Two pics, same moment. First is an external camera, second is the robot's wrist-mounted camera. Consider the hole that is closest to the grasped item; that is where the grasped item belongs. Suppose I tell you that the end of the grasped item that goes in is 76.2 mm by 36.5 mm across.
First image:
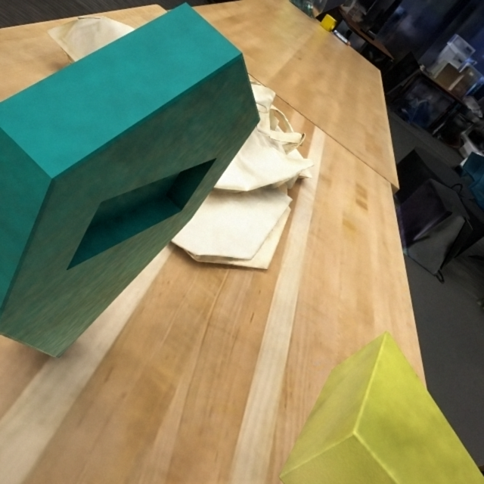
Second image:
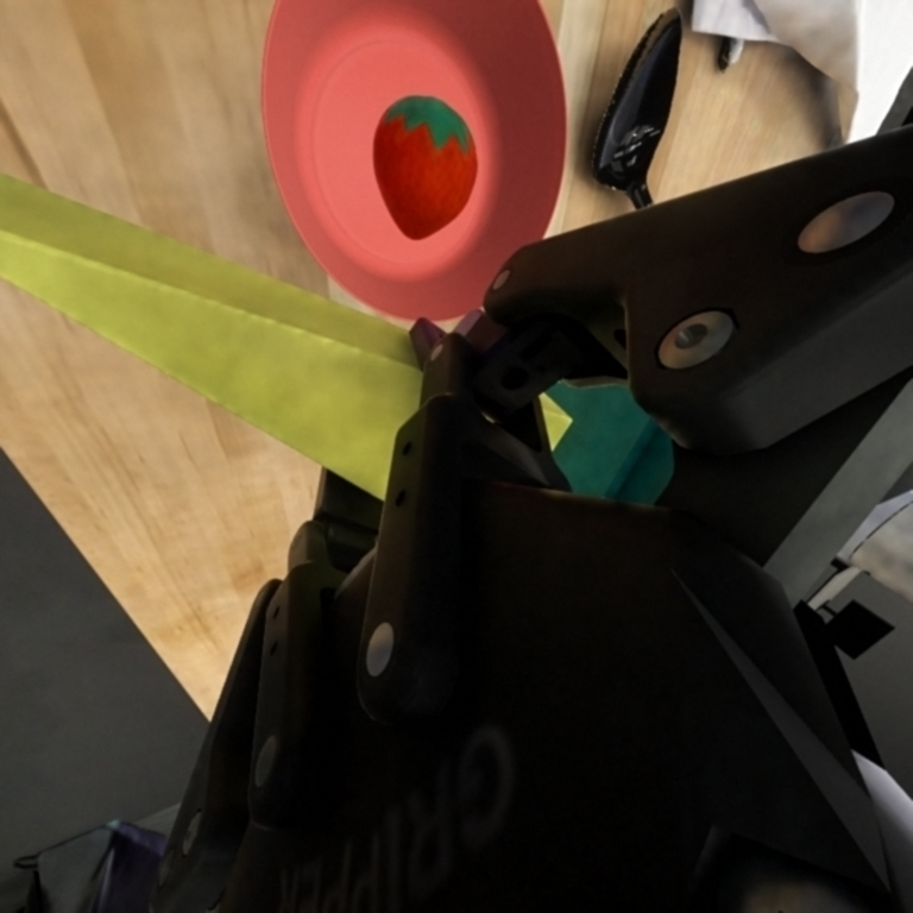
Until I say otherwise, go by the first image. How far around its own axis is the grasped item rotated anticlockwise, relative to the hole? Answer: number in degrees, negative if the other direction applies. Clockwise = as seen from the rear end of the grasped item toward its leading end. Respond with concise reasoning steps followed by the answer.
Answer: Across its leading end, its midline runs from [309, 413] to [374, 370]
Matched to the hole, that would run from [310, 410] to [373, 373]
So it's rolled about 6° clockwise
Answer: -6
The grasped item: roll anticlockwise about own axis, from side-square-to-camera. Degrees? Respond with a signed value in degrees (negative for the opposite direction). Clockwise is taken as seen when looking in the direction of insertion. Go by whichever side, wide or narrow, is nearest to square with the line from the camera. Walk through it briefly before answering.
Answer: Across its leading end, its midline runs from [309, 413] to [374, 370]
Square to the camera, that would run from [306, 424] to [372, 362]
So it's rolled about 32° anticlockwise
Answer: +32
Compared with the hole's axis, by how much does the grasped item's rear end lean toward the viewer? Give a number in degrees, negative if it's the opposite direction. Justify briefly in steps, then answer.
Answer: Leading end at [340, 393]
30 mm back along its center line: [393, 452]
If it were straight, that would be at [396, 448]
The difference has a component of 0.8 px toward the viewer
At about 1.22 px/mm, that's 0.8 / 1.22 = 0.7 mm
Its rear end leans asin(0.7 / 30) = 1° that way, so its leading end points away from the viewer
Answer: +1
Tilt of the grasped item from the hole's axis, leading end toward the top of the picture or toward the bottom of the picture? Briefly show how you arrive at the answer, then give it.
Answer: Leading end at [340, 393]
30 mm back along its center line: [393, 452]
If it were straight, that would be at [396, 448]
The difference has a component of 5.2 px toward the bottom of the picture
At about 2.56 px/mm, that's 5.2 / 2.56 = 2.0 mm
Its rear end leans asin(2.0 / 30) = 4° that way, so its leading end points toward the top of the picture
Answer: Up
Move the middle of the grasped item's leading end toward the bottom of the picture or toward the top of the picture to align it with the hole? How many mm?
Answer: 0.2 mm up
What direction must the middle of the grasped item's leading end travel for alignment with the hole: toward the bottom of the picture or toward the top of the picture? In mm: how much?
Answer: 0.2 mm up
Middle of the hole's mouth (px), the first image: [150, 207]
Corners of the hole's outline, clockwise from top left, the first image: [100, 202], [217, 157], [181, 211], [65, 270]
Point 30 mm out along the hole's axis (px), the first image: [200, 256]
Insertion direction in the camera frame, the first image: [-0.72, -0.69, 0.10]
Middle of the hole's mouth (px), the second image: [648, 478]
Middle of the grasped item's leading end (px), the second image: [502, 469]
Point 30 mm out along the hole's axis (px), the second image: [616, 476]
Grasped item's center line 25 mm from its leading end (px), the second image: [454, 462]
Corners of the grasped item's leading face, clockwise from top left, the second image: [525, 374], [574, 420], [481, 558], [454, 502]
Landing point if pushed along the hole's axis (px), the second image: [647, 477]
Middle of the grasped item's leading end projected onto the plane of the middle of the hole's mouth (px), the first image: [149, 208]
